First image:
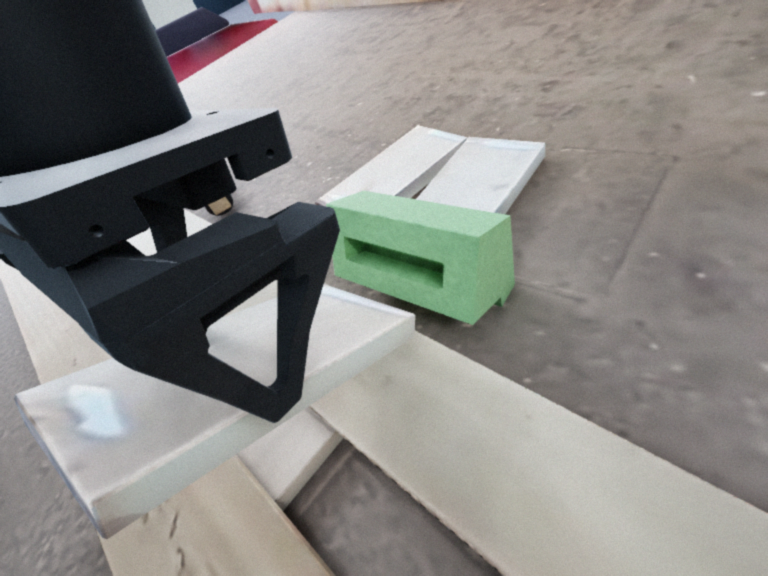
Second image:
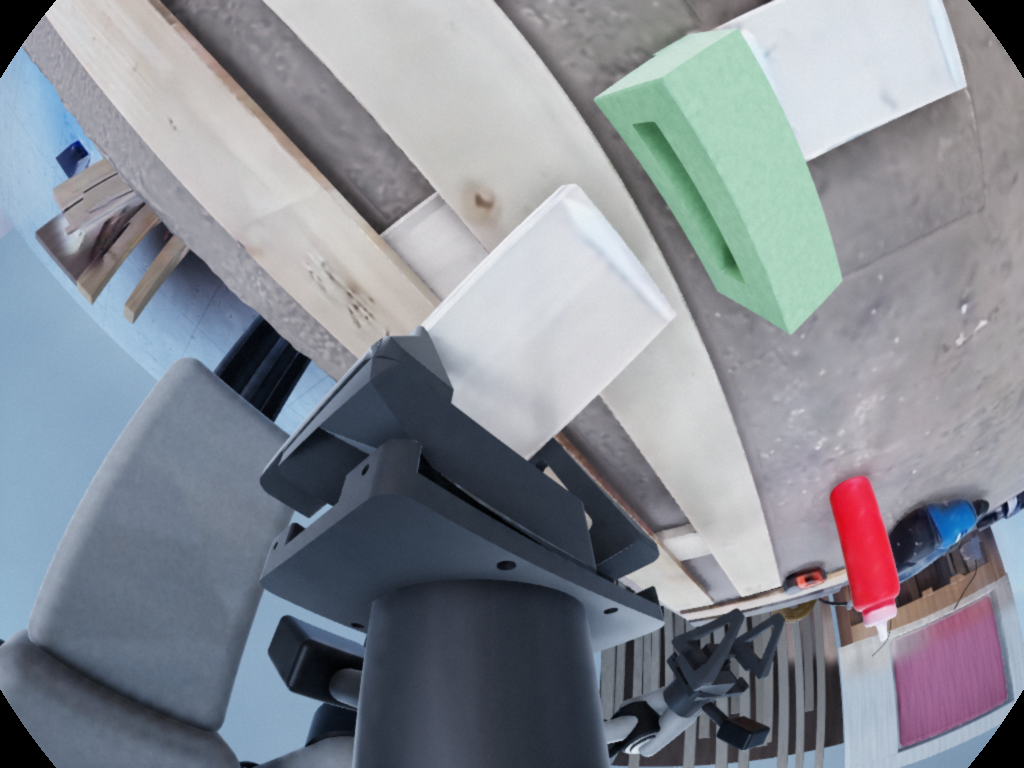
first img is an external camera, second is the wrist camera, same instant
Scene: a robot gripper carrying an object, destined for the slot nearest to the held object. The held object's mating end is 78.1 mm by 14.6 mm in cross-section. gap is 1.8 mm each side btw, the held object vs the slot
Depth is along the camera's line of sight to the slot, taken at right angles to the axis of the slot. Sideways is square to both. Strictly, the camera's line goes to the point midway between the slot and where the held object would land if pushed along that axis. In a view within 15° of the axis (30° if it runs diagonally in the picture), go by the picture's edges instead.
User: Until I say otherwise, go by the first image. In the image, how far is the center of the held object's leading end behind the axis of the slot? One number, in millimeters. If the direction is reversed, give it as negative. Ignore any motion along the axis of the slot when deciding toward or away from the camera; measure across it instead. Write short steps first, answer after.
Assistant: The first image: leading end at (363, 306), slot at (389, 261)
The second image: leading end at (626, 250), slot at (695, 206)
Let g be the gap along the axis, d the offset away from the first image's camera, and s the offset downward in the first image
s ≈ 15.9 mm
In the first image it looks 28.0 mm out along the axis: 0.71 g + 0.7 d - 0.03 s = 28.0
In the second image it looks -4.8 mm across the axis (down is positive): -0.98 d + 0.2 s = -4.8
Solving: g = 32.1 mm, d = 8.1 mm
Answer: 8.1

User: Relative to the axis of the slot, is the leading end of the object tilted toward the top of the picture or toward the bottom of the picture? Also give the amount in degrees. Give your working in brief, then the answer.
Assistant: Leading end at (363, 306)
50 mm back along its center line: (300, 338)
If it were straight, that would be at (301, 348)
The difference has a component of 8.9 px toward the top of the picture
At about 1.9 px/mm, that's 8.9 / 1.9 = 4.7 mm
Its rear end leans asin(4.7 / 50) = 5° that way, so its leading end points toward the bottom of the picture
Answer: Down, 5°

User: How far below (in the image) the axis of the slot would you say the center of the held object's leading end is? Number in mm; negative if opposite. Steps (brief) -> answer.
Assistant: Leading end at (363, 306), slot at (389, 261)
Gap along the axis ≈ 32.0 mm
Pushed straight in, it lands at (394, 286)
Its miss has a component of 23.9 px toward the bottom of the picture
Scale that way ≈ 1.5 px/mm
Offset = 23.9 / 1.5 = 15.9 mm
Answer: 15.9

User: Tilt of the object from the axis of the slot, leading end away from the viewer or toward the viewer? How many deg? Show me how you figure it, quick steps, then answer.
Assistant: If it were straight, the object would be seen about 52° from end-on
It's seen about 47° from end-on
Its rear end leans 52 - 47 = 5° toward the viewer, so its leading end points away from the viewer
Answer: Away, 5°

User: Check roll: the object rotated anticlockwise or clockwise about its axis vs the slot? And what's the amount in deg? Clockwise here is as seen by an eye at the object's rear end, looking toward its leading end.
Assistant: Anticlockwise, 2°

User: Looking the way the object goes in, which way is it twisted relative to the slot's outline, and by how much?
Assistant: Counterclockwise, 2°
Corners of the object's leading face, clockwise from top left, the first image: (319, 281), (416, 313), (415, 337), (320, 301)
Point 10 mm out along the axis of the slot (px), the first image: (379, 266)
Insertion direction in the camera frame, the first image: [0.63, -0.40, 0.67]
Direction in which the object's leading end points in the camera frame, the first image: [0.62, -0.29, 0.73]
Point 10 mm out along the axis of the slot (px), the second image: (679, 220)
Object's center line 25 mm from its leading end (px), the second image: (588, 289)
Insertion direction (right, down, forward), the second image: [0.74, -0.64, -0.21]
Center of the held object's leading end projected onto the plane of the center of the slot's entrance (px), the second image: (677, 207)
